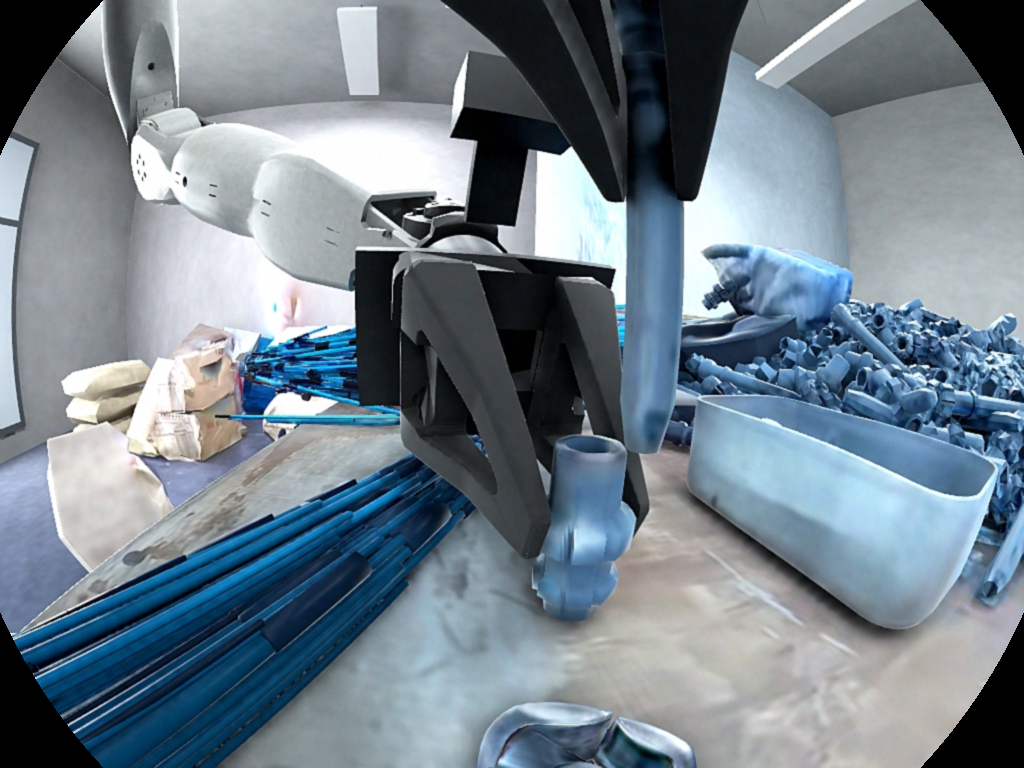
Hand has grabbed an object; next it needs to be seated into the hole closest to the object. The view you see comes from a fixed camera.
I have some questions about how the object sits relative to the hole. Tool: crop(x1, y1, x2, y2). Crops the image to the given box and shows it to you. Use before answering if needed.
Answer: crop(520, 260, 770, 510)
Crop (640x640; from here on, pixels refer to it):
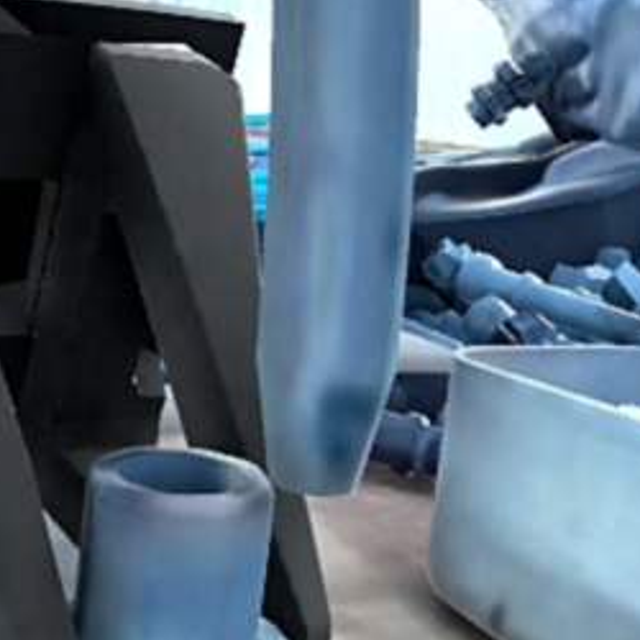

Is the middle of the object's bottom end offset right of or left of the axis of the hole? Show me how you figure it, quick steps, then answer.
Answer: Leading end at [313, 481], hole at [180, 473]
Gap along the axis ≈ 1.4 mm
Pushed straight in, it lands at [311, 498]
Its miss has a component of 132.5 px right
Scale that way ≈ 12.84 px/mm
Offset = 132.5 / 12.84 = 10.3 mm
Answer: Right

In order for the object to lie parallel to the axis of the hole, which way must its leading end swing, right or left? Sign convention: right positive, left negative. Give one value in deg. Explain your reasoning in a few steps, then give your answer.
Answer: Leading end at [313, 481]
30 mm back along its center line: [344, 71]
If it were straight, that would be at [344, 72]
The difference has a component of 0.5 px left
At about 13.85 px/mm, that's 0.5 / 13.85 = 0.0 mm
Its top leans asin(0.0 / 30) = 0° that way
Answer: 0

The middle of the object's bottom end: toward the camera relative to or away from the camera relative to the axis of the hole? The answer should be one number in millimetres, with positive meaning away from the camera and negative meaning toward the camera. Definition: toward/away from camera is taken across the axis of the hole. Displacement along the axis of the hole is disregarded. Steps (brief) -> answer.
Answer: Leading end at [313, 481], hole at [180, 473]
Gap along the axis ≈ 1.4 mm
Pushed straight in, it lands at [311, 498]
Its miss has a component of 12.9 px toward the camera
Scale that way ≈ 4.05 px/mm
Offset = 12.9 / 4.05 = 3.2 mm
Answer: -3.2
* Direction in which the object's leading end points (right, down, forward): [-0.03, 0.98, 0.18]
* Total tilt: 1°
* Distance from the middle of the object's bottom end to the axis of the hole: 10.8 mm
